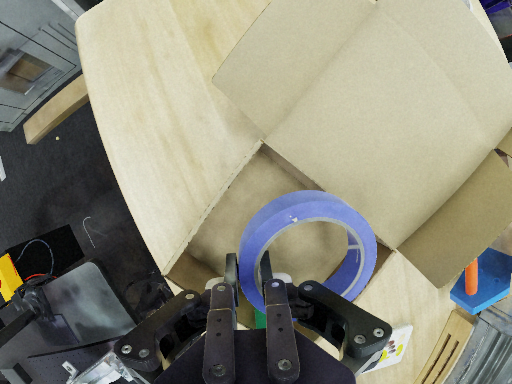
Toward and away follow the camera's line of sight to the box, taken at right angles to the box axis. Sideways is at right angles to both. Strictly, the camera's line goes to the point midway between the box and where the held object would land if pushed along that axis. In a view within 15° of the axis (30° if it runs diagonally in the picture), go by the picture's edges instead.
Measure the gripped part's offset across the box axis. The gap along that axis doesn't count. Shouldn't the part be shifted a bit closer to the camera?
No

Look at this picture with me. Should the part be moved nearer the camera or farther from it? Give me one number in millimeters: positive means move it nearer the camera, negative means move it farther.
-13.5 mm

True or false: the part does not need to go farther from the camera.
False

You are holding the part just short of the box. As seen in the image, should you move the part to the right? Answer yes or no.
No

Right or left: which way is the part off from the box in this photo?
It's off to the right.

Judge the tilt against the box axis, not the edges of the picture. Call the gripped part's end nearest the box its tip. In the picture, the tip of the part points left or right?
right

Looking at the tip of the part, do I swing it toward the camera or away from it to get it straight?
Away

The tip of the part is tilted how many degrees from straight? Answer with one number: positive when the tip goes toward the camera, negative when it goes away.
+8°

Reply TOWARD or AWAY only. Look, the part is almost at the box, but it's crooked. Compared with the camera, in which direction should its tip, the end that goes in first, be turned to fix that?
AWAY
